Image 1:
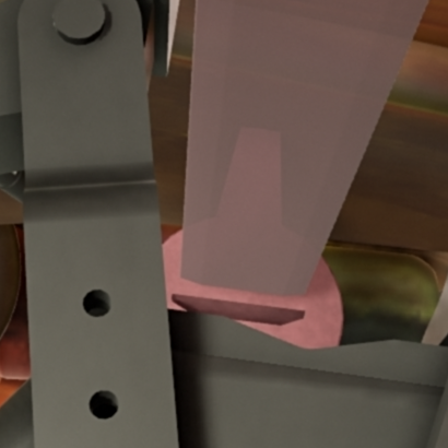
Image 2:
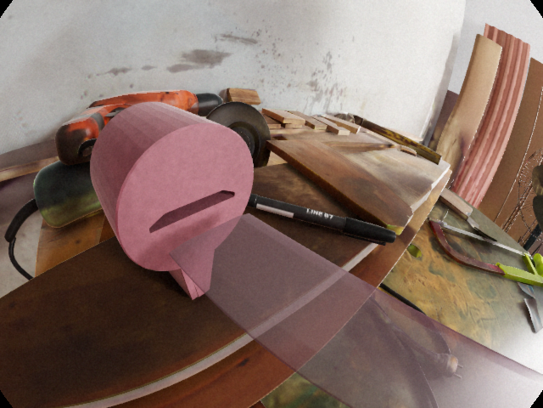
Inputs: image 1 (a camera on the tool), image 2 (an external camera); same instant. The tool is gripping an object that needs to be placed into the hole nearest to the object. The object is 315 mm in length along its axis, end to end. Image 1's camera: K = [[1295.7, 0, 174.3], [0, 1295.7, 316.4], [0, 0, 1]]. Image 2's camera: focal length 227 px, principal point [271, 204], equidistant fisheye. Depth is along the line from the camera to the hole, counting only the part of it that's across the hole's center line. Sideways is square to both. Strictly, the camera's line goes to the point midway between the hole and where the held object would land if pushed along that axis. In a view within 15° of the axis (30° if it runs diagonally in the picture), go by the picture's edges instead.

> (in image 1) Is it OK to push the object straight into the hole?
Not yet. Swing the object's tail end 5° away from the viewer, pivoting on its leading end. Move the object 3.4 mm toward the viewer. Then slide it straight in.

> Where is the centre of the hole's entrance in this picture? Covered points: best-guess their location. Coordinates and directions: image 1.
[237, 311]

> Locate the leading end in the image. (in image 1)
[242, 286]

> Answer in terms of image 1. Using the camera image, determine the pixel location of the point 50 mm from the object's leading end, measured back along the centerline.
[255, 231]

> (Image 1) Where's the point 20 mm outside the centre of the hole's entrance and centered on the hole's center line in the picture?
[241, 286]

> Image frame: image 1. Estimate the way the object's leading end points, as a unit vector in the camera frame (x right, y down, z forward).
[-0.01, 0.24, 0.97]

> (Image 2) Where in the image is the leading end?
[213, 230]

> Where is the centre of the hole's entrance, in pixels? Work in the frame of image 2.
[195, 206]

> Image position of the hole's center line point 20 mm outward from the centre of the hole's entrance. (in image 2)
[232, 237]

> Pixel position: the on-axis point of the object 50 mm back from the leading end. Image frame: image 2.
[342, 321]

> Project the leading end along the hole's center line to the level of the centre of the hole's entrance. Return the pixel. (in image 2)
[195, 214]

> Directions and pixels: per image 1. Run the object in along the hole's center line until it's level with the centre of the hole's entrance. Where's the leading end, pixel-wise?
[240, 300]
